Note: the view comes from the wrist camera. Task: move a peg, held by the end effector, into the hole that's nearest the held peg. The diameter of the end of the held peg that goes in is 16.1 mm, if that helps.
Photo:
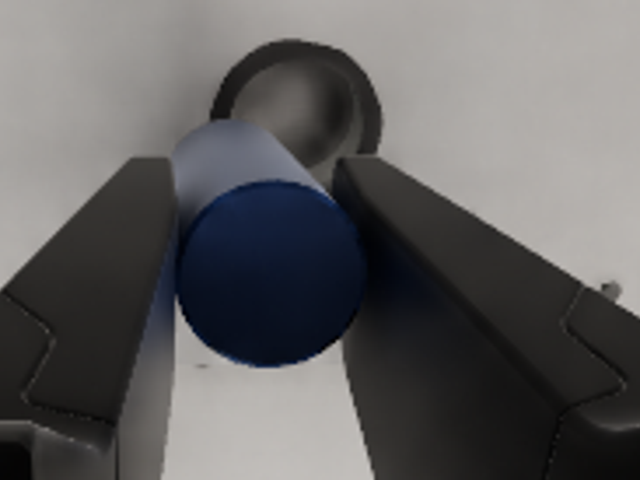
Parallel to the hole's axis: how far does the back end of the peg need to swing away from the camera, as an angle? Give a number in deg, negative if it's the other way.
+9
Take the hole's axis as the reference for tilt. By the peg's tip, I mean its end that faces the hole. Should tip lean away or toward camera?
toward
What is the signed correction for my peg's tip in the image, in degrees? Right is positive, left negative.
3°
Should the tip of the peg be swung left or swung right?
It should be swung right.
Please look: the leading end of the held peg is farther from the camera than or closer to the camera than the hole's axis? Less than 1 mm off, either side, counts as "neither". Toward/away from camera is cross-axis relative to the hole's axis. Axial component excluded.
Farther
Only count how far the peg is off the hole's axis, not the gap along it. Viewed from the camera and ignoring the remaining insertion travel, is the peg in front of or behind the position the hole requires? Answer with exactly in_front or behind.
behind
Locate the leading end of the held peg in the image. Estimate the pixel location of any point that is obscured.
(228, 182)
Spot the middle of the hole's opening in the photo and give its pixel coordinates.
(297, 127)
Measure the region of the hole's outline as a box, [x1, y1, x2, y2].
[229, 60, 364, 191]
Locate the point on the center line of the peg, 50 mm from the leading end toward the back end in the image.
(272, 274)
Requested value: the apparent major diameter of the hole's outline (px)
137 px
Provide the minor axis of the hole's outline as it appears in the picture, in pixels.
129 px
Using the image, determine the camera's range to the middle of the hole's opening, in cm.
14.5 cm
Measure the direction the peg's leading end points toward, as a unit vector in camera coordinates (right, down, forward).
[0.01, -0.15, 0.99]
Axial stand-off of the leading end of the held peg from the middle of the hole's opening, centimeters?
0.2 cm
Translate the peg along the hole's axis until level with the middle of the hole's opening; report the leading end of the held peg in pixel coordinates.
(227, 176)
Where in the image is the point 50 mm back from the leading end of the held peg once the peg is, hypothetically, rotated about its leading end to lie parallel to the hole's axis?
(269, 372)
